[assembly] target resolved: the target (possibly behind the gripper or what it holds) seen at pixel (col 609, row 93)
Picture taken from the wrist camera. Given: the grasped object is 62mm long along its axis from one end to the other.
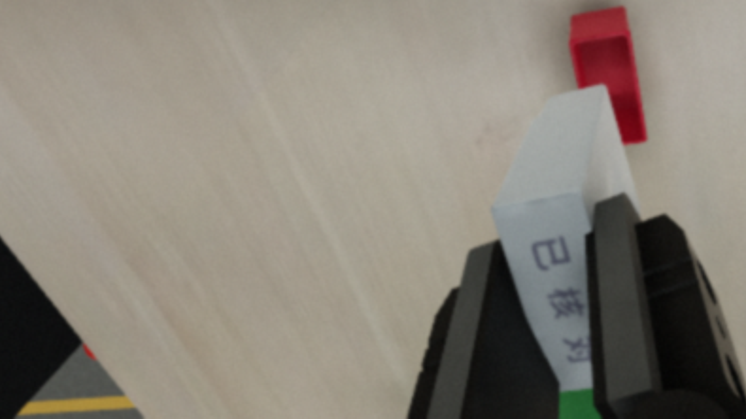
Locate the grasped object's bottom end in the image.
(594, 153)
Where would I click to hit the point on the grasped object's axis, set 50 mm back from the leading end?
(573, 256)
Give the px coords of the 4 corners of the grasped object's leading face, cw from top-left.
(547, 97), (605, 83), (641, 209), (584, 220)
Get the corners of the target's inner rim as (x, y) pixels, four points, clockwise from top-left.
(571, 43), (627, 33), (644, 140), (593, 147)
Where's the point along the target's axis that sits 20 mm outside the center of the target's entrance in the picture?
(612, 128)
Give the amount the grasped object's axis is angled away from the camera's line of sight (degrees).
21°
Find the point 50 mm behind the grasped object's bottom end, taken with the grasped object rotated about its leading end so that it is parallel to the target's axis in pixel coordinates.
(598, 307)
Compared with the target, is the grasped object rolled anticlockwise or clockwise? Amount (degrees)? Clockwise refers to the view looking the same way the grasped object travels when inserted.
Anticlockwise, 6°
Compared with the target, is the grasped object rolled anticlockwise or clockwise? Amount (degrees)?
Anticlockwise, 6°
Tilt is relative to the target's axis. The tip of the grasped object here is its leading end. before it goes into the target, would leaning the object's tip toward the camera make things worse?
no
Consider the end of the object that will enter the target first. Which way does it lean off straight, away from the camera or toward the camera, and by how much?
Away from the camera, 13°
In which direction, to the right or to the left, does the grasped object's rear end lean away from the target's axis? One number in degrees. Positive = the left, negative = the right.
4
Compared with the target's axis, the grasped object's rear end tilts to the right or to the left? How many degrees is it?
Left, 4°
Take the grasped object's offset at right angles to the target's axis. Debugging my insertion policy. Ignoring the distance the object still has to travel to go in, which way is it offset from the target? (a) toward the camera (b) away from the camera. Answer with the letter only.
b
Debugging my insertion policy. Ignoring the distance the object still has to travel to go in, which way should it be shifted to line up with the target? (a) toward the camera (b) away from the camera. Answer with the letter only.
a
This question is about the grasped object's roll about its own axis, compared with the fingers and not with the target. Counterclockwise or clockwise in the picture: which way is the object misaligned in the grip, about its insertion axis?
clockwise
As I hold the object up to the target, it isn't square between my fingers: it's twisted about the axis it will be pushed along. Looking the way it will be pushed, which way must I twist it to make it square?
Counterclockwise
